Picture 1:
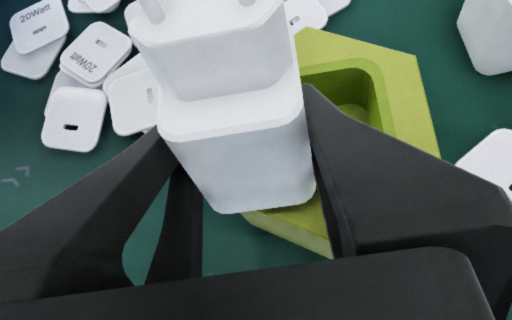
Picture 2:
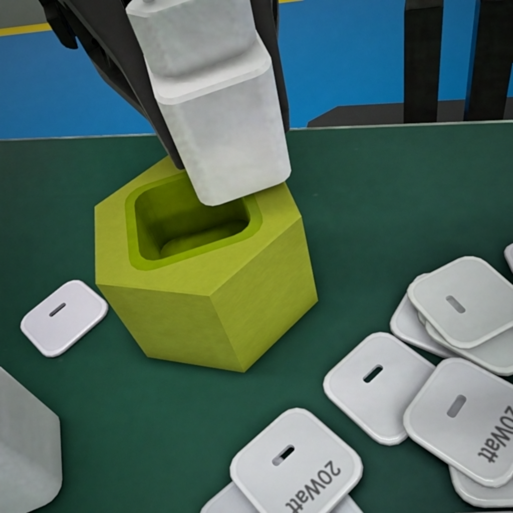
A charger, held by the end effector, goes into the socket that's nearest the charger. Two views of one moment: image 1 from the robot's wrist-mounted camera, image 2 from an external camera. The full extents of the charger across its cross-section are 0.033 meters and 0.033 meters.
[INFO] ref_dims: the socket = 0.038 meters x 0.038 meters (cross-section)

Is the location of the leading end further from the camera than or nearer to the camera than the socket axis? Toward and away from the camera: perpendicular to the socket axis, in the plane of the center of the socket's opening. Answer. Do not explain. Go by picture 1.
Nearer
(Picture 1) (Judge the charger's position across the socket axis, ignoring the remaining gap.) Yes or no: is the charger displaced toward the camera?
Yes
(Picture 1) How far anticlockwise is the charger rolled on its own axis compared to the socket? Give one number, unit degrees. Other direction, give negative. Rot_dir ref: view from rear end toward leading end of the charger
1
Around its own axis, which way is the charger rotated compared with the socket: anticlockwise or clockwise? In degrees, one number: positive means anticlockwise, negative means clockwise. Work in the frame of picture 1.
1
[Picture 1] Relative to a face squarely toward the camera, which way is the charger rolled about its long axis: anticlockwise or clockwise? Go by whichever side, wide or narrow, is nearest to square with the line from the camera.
Clockwise
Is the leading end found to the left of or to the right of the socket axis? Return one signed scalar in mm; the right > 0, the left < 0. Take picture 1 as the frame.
-22.2
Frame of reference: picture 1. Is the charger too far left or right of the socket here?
left
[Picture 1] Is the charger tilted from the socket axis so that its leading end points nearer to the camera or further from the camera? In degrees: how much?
Nearer, 8°
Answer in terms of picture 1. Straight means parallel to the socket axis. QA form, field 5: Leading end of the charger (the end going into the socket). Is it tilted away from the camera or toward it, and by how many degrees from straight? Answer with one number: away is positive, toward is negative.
-8°
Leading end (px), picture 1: (259, 161)
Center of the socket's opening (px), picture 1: (320, 124)
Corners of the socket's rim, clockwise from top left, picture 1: (258, 83), (369, 64), (391, 170), (268, 187)
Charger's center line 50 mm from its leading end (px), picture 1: (218, 53)
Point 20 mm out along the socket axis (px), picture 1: (317, 95)
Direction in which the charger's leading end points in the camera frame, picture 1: [0.18, 0.47, 0.86]
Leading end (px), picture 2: (237, 163)
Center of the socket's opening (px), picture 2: (189, 210)
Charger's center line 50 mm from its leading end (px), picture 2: (197, 33)
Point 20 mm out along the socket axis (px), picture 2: (170, 163)
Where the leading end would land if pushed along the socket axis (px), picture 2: (239, 172)
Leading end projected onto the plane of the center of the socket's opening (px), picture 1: (261, 166)
